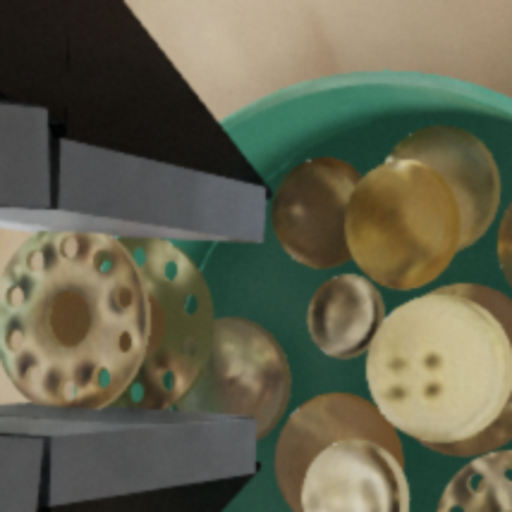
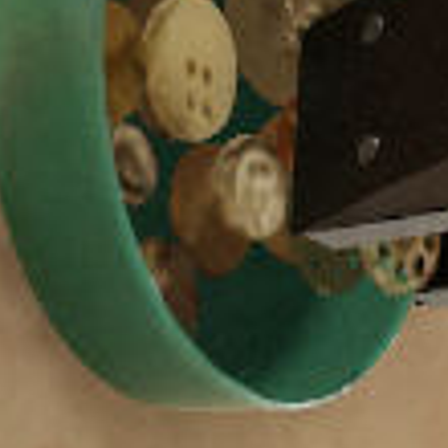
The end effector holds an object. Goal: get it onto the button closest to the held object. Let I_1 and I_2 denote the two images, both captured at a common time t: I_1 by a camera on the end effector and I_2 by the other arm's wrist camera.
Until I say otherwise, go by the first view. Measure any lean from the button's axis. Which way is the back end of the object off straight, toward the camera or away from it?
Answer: Away from the camera, by 4°.
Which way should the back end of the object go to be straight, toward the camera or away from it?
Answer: Toward the camera, by 4°.
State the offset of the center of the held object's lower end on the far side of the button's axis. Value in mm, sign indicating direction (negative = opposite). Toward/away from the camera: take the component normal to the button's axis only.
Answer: -8
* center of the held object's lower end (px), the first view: [140, 325]
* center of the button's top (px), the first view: [226, 382]
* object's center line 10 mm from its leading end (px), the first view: [77, 322]
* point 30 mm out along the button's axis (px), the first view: [79, 385]
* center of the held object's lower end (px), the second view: [330, 213]
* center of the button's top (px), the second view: [164, 303]
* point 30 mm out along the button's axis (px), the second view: [354, 289]
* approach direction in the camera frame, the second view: [-0.81, 0.01, 0.58]
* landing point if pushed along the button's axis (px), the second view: [139, 232]
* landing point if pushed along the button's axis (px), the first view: [279, 330]
